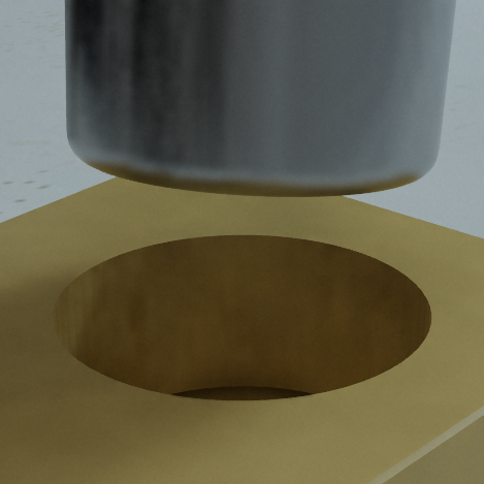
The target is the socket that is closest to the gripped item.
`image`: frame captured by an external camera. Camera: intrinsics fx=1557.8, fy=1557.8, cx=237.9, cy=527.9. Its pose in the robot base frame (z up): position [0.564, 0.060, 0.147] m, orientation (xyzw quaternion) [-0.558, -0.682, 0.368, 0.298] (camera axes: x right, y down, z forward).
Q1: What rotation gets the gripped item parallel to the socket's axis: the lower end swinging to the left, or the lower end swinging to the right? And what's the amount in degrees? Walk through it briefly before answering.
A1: Lower end at [251, 162]
20 mm back along its center line: [258, 40]
If it were straight, that would be at [251, 44]
The difference has a component of 6.2 px to the right
At about 6.12 px/mm, that's 6.2 / 6.12 = 1.0 mm
Its top leans asin(1.0 / 20) = 3° that way, so its lower end points to the left
Answer: 3 deg right
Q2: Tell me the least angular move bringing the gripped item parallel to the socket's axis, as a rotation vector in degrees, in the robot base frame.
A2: [1, 10, 0]
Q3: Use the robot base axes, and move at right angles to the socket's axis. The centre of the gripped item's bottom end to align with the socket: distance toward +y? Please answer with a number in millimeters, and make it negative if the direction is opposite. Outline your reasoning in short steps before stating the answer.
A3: Move to the right ≈ -1.7 mm, along [-0.20, 0.98, 0.00]
Move further from the camera ≈ -13.0 mm, along [-0.98, -0.20, 0.00]
y: -1.7 × 0.98 + -13.0 × -0.2 = 0.9 mm
Answer: 0.9
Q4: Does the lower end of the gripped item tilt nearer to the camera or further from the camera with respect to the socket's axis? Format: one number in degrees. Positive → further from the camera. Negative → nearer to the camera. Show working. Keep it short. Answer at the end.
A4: If it were straight, the gripped item would be seen about 70° from end-on
It's seen about 80° from end-on
Its top leans 80 - 70 = 10° further from the camera, so its lower end points nearer to the camera
Answer: -10
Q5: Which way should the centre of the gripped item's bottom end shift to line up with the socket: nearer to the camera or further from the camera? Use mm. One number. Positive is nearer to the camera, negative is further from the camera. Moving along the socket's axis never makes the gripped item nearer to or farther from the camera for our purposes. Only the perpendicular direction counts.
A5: 13.0
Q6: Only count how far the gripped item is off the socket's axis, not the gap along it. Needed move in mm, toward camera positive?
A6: 13.0 mm
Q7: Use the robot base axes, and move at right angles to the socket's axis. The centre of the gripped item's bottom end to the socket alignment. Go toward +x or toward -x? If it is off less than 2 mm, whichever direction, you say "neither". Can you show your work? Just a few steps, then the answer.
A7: Move to the right ≈ -1.7 mm, along [-0.20, 0.98, 0.00]
Move further from the camera ≈ -13.0 mm, along [-0.98, -0.20, 0.00]
x: -1.7 × -0.2 + -13.0 × -0.98 = 13.1 mm
Answer: +x
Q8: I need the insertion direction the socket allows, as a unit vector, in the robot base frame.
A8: [0.00, 0.00, -1.00]
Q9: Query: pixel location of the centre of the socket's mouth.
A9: [241, 309]
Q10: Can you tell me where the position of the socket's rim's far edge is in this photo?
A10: [242, 234]
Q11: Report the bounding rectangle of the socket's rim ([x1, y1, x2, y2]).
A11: [52, 235, 431, 399]
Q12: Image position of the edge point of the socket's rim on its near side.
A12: [241, 400]
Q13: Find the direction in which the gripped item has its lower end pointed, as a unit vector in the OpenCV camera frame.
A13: [-0.05, 0.92, 0.40]
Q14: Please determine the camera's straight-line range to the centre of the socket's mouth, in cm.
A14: 26.7 cm
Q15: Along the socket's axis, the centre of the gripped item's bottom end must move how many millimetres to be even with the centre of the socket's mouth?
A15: 21.1 mm
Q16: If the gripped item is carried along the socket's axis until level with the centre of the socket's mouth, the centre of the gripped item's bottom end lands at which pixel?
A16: [251, 277]
